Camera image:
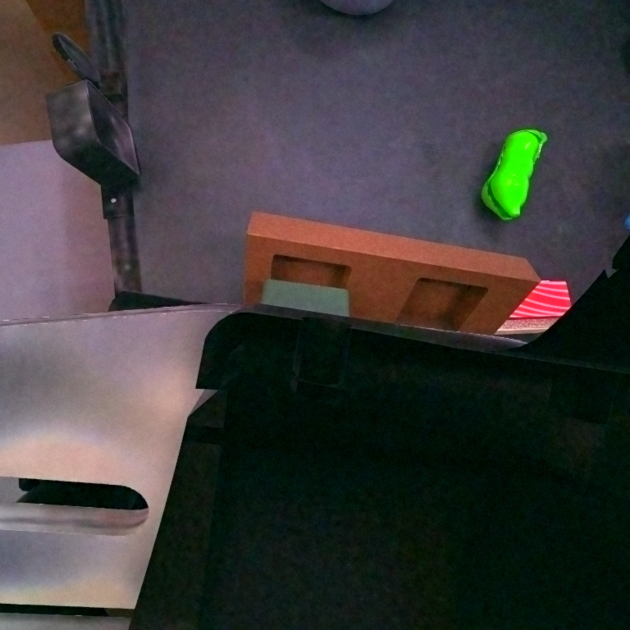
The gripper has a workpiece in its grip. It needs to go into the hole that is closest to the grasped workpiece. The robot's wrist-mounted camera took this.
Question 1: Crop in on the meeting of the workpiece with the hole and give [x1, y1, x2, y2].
[240, 210, 410, 380]
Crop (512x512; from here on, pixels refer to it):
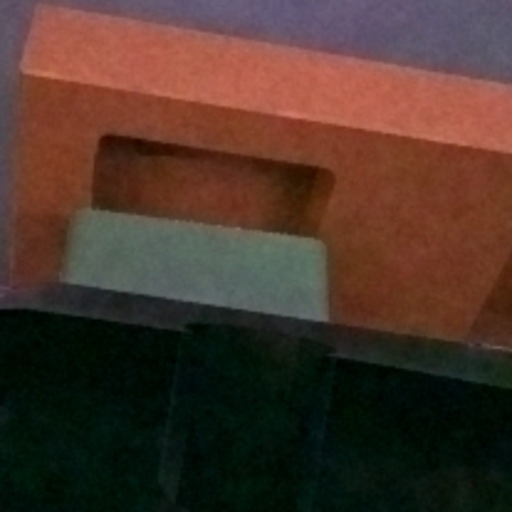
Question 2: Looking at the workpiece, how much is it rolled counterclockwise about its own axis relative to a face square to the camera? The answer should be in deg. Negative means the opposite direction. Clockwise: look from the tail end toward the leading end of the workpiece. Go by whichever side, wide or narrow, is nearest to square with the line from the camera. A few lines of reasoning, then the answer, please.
Across its leading end, its midline runs from (67, 287) to (302, 316)
Square to the camera, that would run from (67, 293) to (303, 311)
So it's rolled about 4° clockwise
Final answer: -4
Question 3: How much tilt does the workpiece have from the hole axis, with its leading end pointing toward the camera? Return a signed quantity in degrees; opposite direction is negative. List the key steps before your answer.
Leading end at (186, 302)
10 mm back along its center line: (182, 353)
If it were straight, that would be at (183, 349)
The difference has a component of 4.4 px away from the camera
At about 4.43 px/mm, that's 4.4 / 4.43 = 1.0 mm
Its tail end leans asin(1.0 / 10) = 6° that way, so its leading end points toward the camera
Final answer: 6
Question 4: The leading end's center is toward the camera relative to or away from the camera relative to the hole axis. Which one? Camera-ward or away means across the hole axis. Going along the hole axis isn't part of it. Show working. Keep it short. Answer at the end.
Leading end at (186, 302), hole at (199, 241)
Gap along the axis ≈ 16.6 mm
Pushed straight in, it lands at (189, 232)
Its miss has a component of 8.9 px toward the camera
Scale that way ≈ 4.43 px/mm
Offset = 8.9 / 4.43 = 2.0 mm
Final answer: Toward
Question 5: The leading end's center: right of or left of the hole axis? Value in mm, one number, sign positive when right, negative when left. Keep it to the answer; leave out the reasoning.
-1.8
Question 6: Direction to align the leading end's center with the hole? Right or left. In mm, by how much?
1.8 mm right
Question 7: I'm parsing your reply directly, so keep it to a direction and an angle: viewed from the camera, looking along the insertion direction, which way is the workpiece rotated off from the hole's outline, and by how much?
counterclockwise 2°
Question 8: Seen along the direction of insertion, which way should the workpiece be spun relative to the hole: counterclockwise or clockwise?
It should be spun clockwise.
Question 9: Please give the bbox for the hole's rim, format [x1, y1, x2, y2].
[77, 132, 339, 332]
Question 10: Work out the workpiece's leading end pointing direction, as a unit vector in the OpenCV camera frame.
[0.04, -0.79, 0.62]
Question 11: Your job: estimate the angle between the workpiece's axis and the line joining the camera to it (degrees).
51
